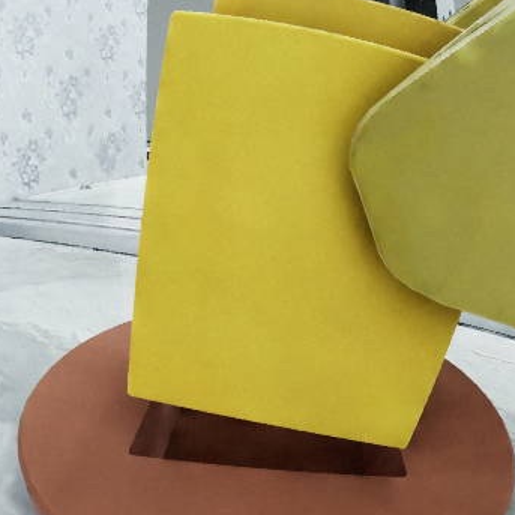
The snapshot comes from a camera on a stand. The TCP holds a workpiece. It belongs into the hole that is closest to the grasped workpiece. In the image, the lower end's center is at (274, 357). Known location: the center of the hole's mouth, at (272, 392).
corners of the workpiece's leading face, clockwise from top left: (183, 295), (367, 333), (407, 450), (125, 395)
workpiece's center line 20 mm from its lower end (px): (307, 212)
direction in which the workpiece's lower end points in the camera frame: [-0.16, 0.86, 0.48]
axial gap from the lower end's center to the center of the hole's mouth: 5.6 mm
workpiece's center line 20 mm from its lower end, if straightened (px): (285, 209)
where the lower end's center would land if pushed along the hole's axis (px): (271, 392)
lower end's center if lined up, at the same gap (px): (275, 358)
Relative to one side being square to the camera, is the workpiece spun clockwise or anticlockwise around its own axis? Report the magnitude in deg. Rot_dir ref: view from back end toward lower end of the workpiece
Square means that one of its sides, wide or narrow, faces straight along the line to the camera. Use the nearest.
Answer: 4 deg anticlockwise
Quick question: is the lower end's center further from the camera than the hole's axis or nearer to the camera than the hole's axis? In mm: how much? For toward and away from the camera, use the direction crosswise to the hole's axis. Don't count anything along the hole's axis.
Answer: 0.2 mm further
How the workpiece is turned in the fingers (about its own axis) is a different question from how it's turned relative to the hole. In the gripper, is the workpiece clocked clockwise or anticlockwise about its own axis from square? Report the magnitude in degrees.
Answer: 1 deg anticlockwise
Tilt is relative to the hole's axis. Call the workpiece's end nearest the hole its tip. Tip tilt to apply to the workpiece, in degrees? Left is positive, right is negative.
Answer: -7°
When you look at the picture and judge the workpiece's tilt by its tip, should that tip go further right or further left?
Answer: The tip should go further right.
